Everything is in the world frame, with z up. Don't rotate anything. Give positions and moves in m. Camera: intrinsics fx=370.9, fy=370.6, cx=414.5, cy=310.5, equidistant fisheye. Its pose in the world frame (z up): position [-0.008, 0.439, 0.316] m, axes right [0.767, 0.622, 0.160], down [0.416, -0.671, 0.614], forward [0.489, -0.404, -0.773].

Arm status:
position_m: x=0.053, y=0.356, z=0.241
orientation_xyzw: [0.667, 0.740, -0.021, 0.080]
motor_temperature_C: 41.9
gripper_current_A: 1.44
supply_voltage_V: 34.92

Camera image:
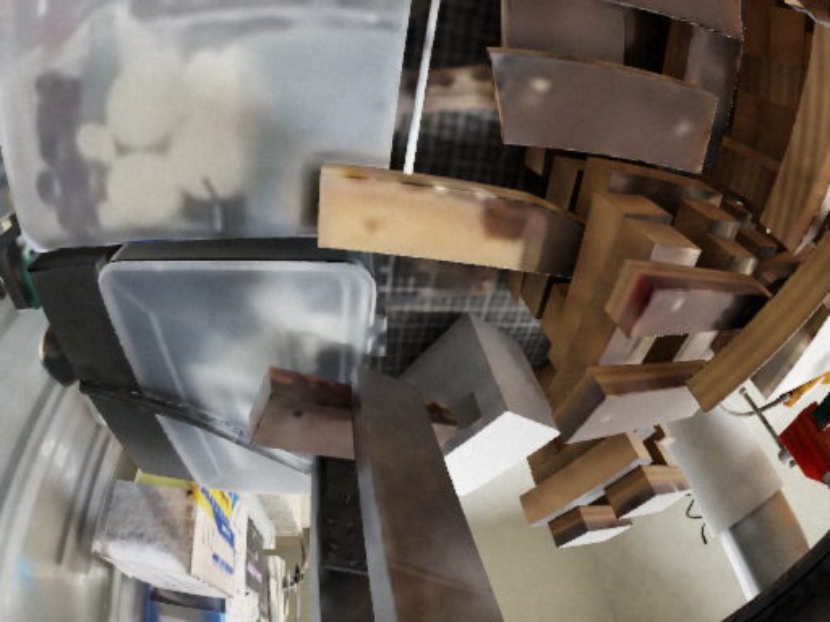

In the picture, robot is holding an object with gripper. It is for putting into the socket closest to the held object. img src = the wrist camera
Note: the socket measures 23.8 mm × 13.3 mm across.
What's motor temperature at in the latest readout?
41.9 C

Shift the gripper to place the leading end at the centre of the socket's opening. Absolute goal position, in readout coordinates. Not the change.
x=0.067, y=0.357, z=0.230
